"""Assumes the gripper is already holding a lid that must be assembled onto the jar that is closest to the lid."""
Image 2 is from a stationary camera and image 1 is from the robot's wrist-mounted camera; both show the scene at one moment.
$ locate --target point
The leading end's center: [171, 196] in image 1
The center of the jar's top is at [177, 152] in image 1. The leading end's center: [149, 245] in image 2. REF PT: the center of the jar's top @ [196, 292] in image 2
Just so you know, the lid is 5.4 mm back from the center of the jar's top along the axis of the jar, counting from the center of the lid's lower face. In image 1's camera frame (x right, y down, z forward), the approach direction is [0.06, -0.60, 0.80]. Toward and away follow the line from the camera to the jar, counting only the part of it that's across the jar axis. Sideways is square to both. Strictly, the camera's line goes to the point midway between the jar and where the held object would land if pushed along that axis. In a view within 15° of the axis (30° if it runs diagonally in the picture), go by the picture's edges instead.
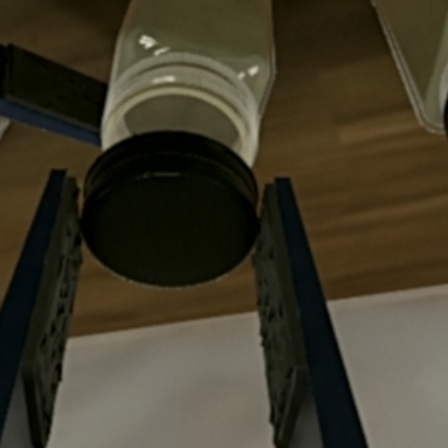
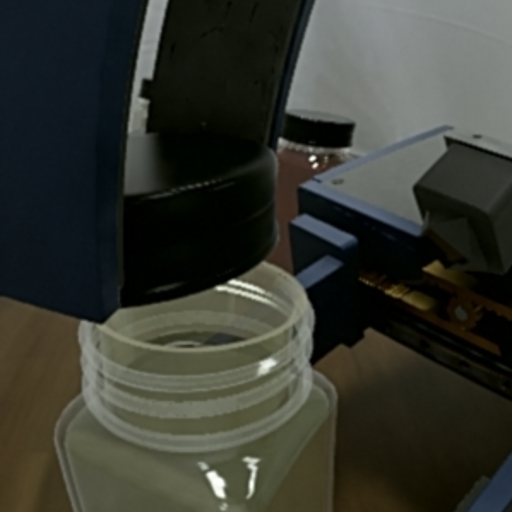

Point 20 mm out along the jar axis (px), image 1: [168, 207]
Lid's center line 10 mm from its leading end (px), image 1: [169, 227]
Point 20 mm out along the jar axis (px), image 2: [208, 152]
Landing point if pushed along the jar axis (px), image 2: [149, 279]
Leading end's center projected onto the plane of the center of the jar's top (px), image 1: [173, 182]
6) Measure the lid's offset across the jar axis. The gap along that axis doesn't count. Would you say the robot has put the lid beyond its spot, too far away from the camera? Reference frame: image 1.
Yes
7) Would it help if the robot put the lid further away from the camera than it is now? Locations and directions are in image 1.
No
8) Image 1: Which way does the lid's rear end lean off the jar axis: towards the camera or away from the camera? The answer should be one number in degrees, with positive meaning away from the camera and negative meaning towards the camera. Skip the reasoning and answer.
5
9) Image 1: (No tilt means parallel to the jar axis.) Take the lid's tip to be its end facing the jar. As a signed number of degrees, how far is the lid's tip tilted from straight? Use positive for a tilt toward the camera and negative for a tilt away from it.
+5°
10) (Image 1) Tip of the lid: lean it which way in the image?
Right
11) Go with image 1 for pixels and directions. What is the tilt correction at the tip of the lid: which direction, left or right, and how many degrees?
Right, 4°
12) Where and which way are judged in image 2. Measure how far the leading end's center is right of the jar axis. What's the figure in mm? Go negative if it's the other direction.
-7.6
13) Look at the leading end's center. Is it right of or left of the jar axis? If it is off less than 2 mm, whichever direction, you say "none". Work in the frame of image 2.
Left
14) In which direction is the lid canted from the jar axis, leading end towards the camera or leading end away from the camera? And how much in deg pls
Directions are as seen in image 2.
Away, 1°
